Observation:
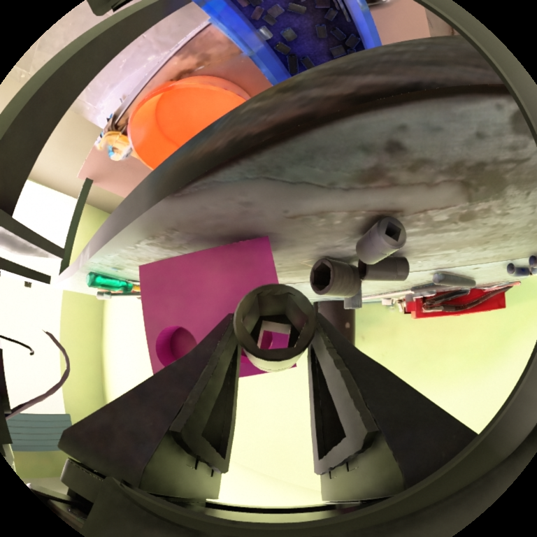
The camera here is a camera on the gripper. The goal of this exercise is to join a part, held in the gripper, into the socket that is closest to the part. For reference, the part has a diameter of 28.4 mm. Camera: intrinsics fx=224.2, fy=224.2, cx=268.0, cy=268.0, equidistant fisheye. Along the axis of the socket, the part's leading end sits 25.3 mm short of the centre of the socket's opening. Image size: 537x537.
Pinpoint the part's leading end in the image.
(273, 344)
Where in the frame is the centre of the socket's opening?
(246, 338)
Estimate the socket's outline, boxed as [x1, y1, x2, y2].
[221, 312, 272, 363]
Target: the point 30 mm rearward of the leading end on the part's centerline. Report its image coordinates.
(274, 326)
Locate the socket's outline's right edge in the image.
(272, 338)
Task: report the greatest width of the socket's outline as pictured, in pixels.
51 px
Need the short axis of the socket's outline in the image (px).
50 px
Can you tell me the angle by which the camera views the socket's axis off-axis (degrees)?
8°
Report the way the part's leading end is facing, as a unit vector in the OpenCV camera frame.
[0.01, 0.53, 0.85]
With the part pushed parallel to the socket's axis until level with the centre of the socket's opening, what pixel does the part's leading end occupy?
(273, 339)
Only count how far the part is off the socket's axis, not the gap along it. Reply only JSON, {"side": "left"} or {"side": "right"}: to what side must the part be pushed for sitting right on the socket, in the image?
{"side": "left"}
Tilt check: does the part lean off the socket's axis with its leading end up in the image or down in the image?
down
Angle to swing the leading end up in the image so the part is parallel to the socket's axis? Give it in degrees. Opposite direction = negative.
19
